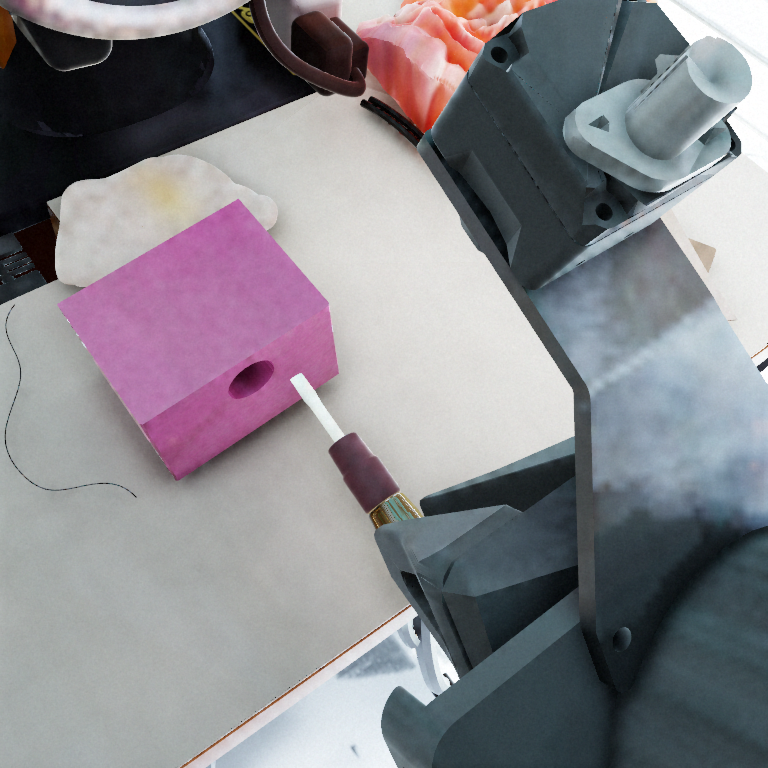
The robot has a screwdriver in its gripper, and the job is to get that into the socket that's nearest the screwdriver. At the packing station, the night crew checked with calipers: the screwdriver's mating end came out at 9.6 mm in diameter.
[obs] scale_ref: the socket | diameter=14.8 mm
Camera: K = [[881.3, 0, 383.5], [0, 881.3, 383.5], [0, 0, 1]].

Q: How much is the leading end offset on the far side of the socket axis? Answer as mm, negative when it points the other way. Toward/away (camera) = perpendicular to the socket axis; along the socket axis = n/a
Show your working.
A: Leading end at [295, 376], socket at [251, 379]
Gap along the axis ≈ 8.6 mm
Pushed straight in, it lands at [278, 354]
Its miss has a component of 3.8 px closer to the camera
Scale that way ≈ 1.73 px/mm
Offset = 3.8 / 1.73 = 2.2 mm
=> -2.2
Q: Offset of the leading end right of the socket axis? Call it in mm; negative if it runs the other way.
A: 10.0
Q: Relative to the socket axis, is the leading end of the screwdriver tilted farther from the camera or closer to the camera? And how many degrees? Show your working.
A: Leading end at [295, 376]
30 mm back along its center line: [358, 465]
If it were straight, that would be at [361, 457]
The difference has a component of 6.4 px farther from the camera
At about 1.3 px/mm, that's 6.4 / 1.3 = 4.9 mm
Its tail end leans asin(4.9 / 30) = 9° that way, so its leading end points closer to the camera
=> Closer, 9 degrees
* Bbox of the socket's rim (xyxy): [228, 360, 274, 398]
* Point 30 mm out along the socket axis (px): [313, 459]
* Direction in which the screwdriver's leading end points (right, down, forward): [-0.57, -0.79, 0.23]
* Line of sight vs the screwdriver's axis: 73 degrees
